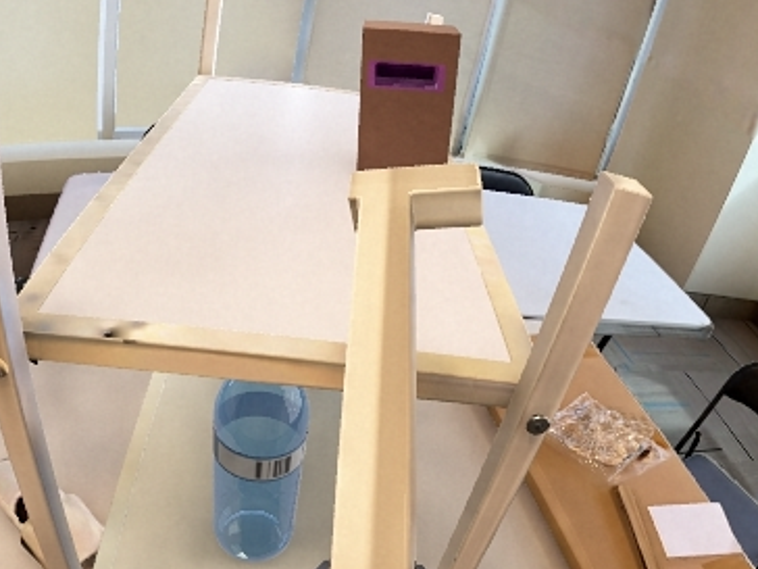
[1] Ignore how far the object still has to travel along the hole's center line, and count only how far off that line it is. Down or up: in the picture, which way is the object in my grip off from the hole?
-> up
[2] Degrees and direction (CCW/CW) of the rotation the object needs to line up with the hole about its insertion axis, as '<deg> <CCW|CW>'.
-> 10 CW
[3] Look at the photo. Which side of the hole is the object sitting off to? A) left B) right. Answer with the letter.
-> A
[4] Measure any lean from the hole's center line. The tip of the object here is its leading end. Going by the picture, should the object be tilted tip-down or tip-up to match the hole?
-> tip-down
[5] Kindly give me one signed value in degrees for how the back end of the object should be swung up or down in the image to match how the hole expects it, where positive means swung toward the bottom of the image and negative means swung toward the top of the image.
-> -13°
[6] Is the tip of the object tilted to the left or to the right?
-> The tip is tilted to the right.
